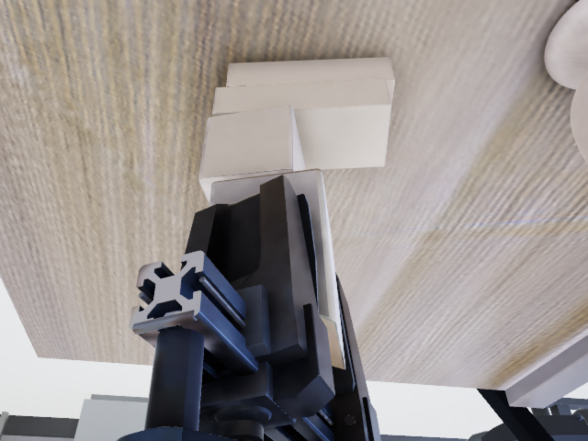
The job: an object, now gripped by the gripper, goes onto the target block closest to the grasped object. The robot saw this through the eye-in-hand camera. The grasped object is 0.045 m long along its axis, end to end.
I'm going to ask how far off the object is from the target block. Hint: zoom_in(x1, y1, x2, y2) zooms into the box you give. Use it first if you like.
zoom_in(110, 20, 400, 310)
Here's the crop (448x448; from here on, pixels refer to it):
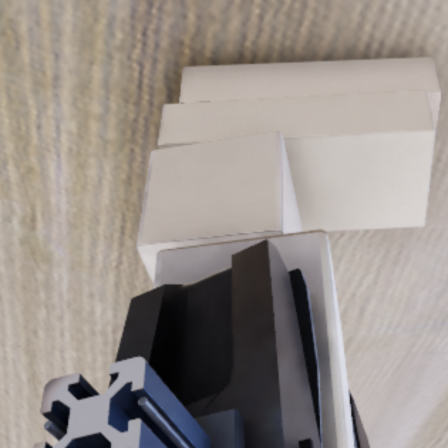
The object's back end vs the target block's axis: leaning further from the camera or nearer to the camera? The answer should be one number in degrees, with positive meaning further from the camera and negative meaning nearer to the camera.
-1.4
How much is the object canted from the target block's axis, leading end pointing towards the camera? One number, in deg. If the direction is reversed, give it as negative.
-1.4
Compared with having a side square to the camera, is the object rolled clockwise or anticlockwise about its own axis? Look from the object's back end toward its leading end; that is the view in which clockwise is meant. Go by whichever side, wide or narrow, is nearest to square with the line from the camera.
anticlockwise
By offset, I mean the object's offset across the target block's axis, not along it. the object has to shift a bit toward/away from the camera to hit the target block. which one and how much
away, 11.8 mm
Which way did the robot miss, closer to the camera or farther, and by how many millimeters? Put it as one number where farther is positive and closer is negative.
-11.8 mm
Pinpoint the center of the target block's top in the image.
(225, 287)
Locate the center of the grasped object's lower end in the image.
(253, 295)
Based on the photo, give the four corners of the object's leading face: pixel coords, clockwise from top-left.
(151, 248), (326, 225), (342, 335), (193, 352)
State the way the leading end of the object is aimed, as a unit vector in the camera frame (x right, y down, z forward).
[-0.03, -0.76, 0.64]
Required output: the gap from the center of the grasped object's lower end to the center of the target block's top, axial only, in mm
11.6 mm
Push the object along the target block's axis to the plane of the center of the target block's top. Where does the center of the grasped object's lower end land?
(254, 249)
